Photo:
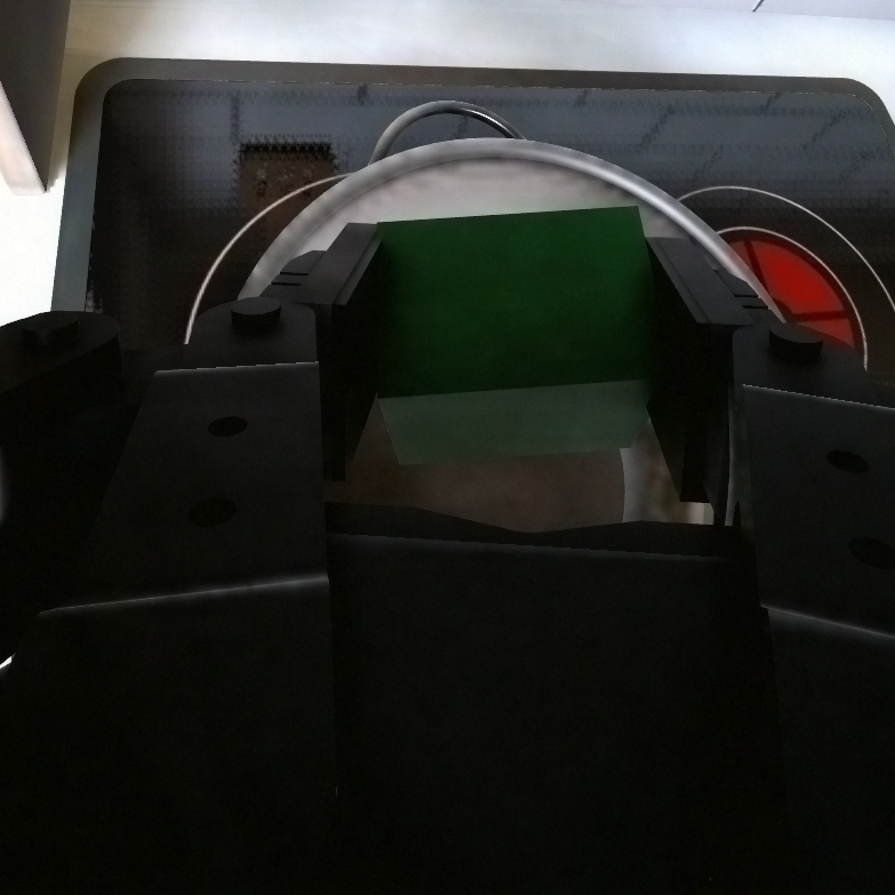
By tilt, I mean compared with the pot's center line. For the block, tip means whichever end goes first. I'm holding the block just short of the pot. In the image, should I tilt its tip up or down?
Up
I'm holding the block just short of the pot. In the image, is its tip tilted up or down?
Down
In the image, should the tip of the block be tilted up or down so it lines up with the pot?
up
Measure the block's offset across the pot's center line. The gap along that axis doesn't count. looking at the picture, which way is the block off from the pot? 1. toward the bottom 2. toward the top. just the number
2
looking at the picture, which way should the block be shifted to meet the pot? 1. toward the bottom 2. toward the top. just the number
1
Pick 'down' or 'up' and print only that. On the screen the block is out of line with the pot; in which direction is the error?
up
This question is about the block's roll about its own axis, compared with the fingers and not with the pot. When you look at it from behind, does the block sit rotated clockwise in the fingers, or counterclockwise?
counterclockwise
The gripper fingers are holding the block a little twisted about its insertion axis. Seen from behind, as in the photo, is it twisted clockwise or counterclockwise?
Counterclockwise
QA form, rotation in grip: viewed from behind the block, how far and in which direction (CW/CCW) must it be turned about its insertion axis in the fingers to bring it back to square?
7° CW
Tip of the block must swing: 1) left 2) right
1
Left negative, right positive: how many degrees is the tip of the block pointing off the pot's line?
15°
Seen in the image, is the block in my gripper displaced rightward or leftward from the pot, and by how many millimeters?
Leftward, 10.2 mm
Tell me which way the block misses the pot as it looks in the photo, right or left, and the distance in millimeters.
Left, 10.2 millimeters
